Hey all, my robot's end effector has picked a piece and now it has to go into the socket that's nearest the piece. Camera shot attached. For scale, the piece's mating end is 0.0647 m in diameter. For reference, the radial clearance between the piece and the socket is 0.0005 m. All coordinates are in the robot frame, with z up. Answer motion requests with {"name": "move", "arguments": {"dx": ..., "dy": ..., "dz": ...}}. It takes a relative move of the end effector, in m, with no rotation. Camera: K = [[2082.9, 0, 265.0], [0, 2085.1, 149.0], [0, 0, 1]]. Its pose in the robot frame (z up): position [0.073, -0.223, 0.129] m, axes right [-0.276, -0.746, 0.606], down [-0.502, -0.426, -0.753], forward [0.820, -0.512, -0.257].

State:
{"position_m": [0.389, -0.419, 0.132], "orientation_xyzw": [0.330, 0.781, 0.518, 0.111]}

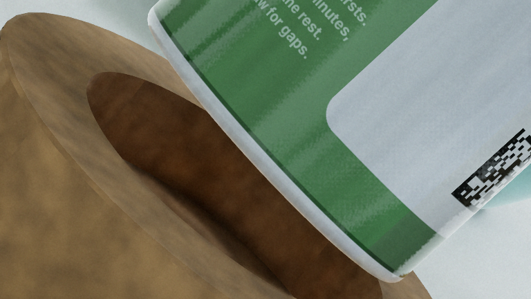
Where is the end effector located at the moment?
[0.389, -0.419, 0.132]
